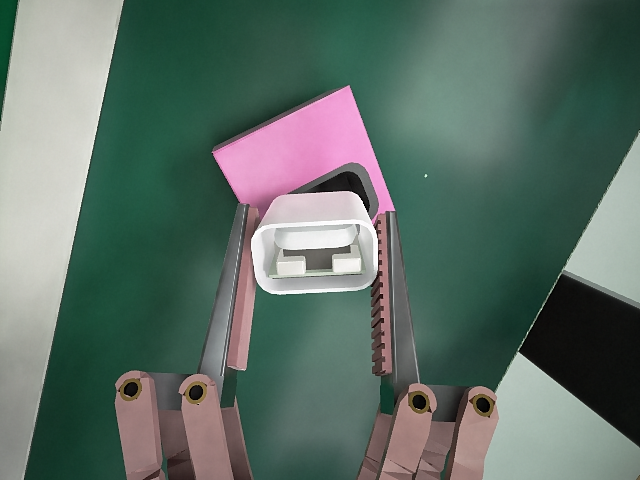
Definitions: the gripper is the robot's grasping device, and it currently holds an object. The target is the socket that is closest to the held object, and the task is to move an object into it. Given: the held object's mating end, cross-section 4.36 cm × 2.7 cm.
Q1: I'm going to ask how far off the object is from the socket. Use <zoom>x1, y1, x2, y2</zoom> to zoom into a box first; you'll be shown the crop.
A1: <zoom>210, 100, 420, 310</zoom>
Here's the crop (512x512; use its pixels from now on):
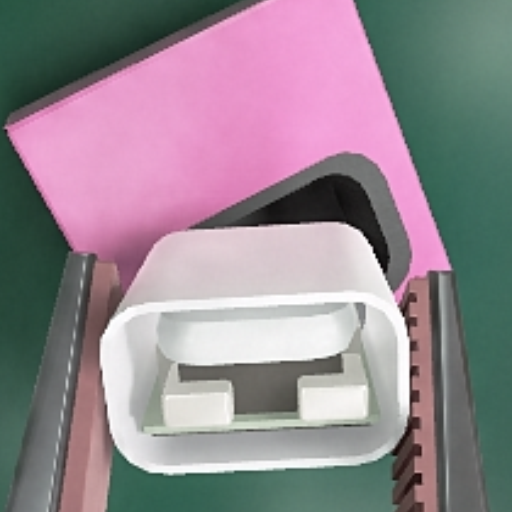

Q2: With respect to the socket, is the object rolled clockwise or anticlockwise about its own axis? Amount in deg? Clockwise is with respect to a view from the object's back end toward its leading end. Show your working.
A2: Across its leading end, its midline runs from [152, 296] to [371, 284]
Matched to the socket, that would run from [163, 332] to [363, 247]
So it's rolled about 21° clockwise
Final answer: 21° clockwise

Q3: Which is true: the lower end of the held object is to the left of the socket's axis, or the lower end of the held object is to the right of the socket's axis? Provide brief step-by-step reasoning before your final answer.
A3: Leading end at [261, 290], socket at [286, 267]
Gap along the axis ≈ 19.4 mm
Pushed straight in, it lands at [239, 267]
Its miss has a component of 47.5 px to the left
Scale that way ≈ 4.49 px/mm
Offset = 47.5 / 4.49 = 10.6 mm
Final answer: left

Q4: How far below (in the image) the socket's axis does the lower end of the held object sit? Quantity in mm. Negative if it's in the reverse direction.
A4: -0.8

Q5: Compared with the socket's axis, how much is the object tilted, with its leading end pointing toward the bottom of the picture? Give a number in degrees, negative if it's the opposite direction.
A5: -2

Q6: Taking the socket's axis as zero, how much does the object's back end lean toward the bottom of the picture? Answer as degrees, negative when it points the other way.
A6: +2
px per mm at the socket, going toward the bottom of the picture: 4.5
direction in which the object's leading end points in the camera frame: [0.01, -0.36, 0.93]
